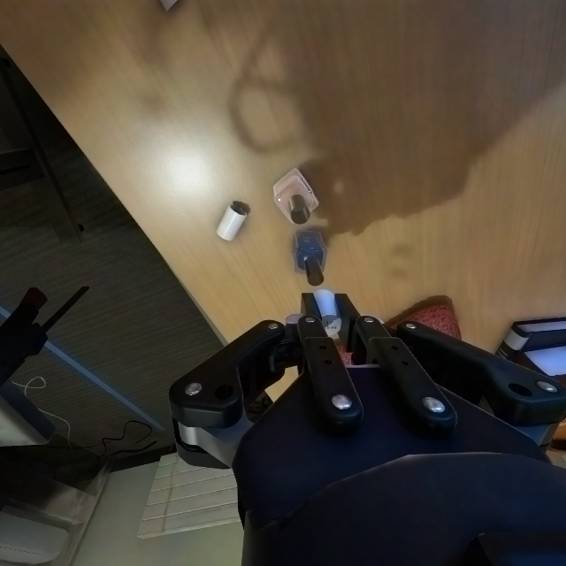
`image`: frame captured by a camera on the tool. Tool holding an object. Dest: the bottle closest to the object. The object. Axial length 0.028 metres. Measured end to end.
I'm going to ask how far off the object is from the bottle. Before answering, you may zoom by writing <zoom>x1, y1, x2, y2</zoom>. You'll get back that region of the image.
<zoom>260, 240, 370, 350</zoom>
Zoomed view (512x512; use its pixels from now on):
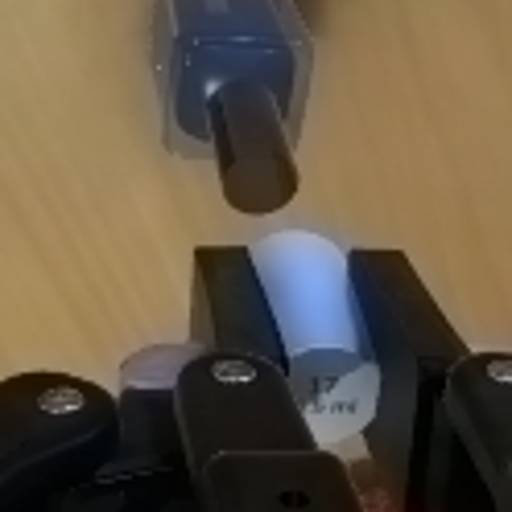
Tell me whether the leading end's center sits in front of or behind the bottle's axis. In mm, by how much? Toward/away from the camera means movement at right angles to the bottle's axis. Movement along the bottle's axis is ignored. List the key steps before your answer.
Leading end at (289, 279), bottle at (260, 183)
Gap along the axis ≈ 28.2 mm
Pushed straight on, it lands at (260, 175)
Its miss has a component of 8.3 px toward the viewer
Scale that way ≈ 4.85 px/mm
Offset = 8.3 / 4.85 = 1.7 mm
Final answer: In front, 1.7 mm
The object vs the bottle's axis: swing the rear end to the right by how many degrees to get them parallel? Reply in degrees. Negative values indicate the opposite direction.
+1
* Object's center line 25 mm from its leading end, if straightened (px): (322, 397)
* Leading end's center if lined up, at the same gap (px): (289, 288)
